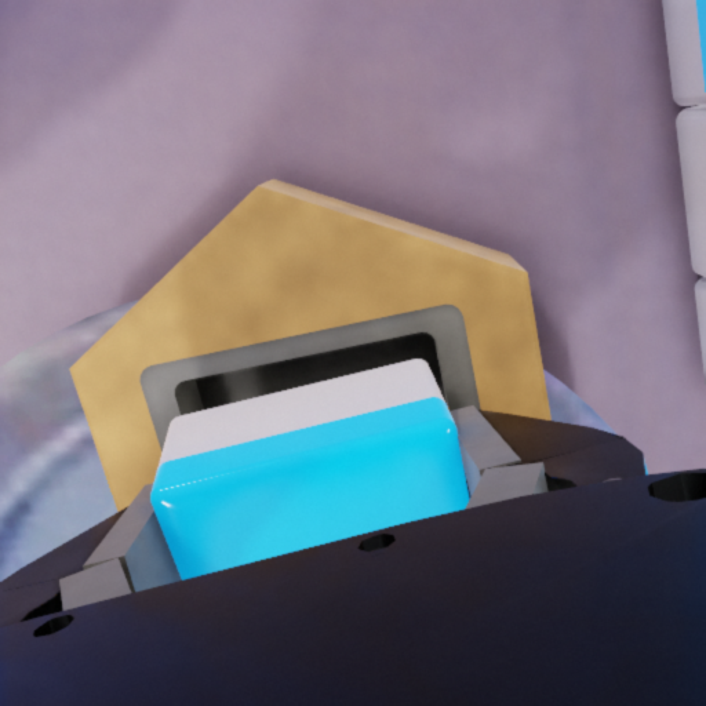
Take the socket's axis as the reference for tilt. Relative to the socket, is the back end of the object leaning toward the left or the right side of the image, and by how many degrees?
Toward the right side, 8 degrees
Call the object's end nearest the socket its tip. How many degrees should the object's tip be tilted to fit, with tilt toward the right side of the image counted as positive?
8°
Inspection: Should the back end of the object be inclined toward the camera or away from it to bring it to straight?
The back end should be inclined 5° toward the camera.
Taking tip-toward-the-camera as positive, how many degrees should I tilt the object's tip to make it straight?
-5 degrees
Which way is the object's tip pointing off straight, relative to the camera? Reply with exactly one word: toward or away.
toward
